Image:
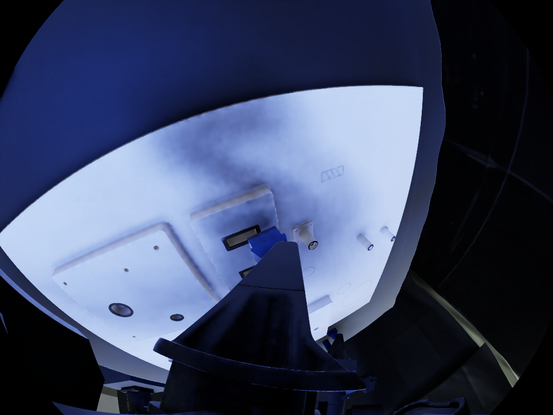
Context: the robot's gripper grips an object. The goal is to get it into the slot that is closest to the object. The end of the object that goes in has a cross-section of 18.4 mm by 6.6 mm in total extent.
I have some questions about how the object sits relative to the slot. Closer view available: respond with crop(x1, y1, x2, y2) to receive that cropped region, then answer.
crop(220, 170, 330, 280)
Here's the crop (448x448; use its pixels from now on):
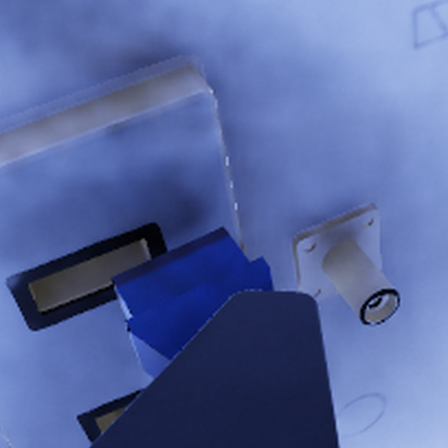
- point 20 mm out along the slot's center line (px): [132, 369]
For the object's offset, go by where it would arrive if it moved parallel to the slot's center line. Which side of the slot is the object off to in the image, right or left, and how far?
Right, 11.5 mm
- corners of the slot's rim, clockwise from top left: [26, 283], [146, 237], [156, 271], [41, 317]
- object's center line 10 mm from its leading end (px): [201, 312]
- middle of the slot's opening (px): [92, 277]
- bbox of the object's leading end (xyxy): [110, 226, 229, 305]
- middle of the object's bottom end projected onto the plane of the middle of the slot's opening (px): [159, 243]
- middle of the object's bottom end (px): [172, 266]
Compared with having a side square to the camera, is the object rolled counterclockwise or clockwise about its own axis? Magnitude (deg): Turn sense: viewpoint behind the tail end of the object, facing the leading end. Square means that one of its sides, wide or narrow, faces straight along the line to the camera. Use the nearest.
clockwise, 12 deg
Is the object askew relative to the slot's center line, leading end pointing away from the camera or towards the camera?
towards
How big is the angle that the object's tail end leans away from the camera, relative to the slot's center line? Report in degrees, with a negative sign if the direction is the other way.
5
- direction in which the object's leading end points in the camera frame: [-0.45, -0.55, 0.70]
